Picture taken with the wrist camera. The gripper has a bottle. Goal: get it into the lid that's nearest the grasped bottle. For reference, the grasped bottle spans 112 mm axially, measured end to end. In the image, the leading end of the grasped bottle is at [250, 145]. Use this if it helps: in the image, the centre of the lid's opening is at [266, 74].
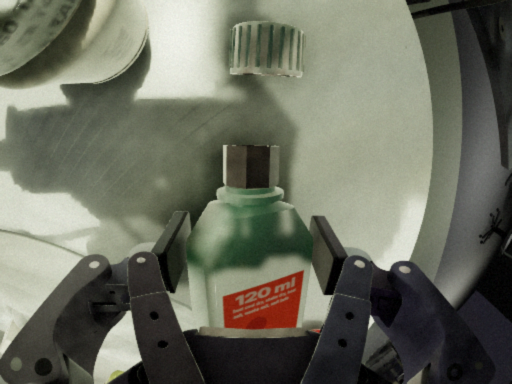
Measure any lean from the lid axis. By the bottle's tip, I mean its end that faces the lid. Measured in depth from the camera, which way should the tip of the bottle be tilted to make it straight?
Toward the camera
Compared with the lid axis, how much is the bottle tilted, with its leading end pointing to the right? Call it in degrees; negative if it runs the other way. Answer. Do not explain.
-1
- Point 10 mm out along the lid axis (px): [264, 97]
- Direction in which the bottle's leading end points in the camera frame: [0.03, -0.98, -0.20]
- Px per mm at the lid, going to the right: 2.4
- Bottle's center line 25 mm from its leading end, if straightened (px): [248, 196]
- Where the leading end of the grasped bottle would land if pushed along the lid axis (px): [254, 73]
